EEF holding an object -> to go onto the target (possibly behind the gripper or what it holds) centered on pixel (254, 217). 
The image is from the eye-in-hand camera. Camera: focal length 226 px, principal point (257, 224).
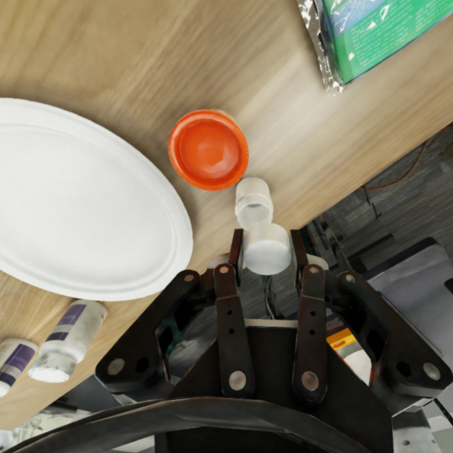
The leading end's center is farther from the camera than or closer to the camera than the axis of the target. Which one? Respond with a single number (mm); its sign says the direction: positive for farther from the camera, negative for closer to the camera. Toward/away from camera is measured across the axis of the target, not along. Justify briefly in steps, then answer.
Leading end at (266, 240), target at (254, 217)
Gap along the axis ≈ 26.3 mm
Pushed straight on, it lands at (263, 220)
Its miss has a component of 3.3 px farther from the camera
Scale that way ≈ 1.01 px/mm
Offset = 3.3 / 1.01 = 3.3 mm
So: 3.3
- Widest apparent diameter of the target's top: 36 px
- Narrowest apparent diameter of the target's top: 30 px
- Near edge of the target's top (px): (253, 202)
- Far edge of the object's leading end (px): (268, 256)
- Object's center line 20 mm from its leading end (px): (267, 260)
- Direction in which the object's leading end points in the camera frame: [0.01, -0.60, 0.80]
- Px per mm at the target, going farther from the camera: 1.0
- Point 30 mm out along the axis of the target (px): (256, 241)
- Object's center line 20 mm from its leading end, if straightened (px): (269, 259)
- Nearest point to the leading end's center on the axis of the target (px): (256, 237)
